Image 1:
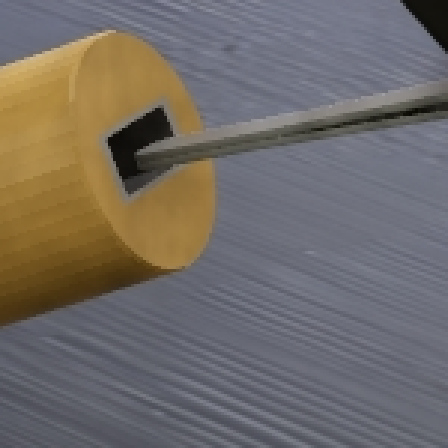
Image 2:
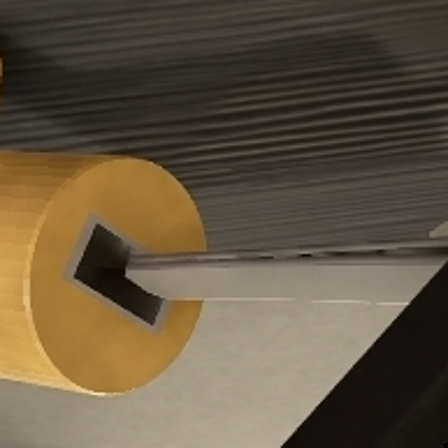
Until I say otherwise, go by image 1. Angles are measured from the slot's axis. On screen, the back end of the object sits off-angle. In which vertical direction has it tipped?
Down
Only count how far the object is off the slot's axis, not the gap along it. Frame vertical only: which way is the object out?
Toward the bottom
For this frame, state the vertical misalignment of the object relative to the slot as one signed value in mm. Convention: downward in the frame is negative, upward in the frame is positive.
-1 mm
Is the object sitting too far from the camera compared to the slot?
No
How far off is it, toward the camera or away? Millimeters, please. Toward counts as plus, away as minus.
+1 mm
